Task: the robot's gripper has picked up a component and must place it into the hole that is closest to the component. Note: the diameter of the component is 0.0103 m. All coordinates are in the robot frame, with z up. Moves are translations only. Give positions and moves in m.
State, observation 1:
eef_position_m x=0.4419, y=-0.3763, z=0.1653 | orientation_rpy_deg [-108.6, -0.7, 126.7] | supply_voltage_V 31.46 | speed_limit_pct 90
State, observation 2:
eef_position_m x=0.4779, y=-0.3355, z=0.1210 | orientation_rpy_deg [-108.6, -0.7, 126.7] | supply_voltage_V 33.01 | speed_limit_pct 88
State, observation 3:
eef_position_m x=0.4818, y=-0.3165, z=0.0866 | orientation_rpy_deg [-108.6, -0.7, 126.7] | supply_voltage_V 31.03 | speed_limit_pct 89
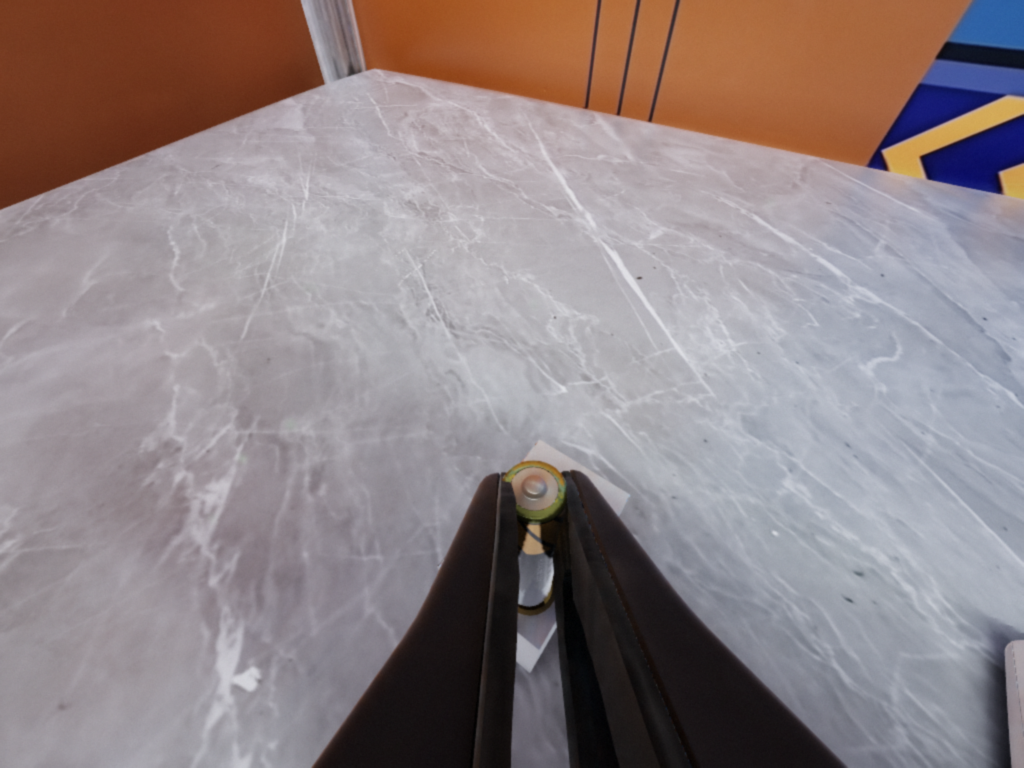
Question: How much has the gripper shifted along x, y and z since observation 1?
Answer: x=0.0399, y=0.0598, z=-0.0787
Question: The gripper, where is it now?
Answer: x=0.4818, y=-0.3165, z=0.0866
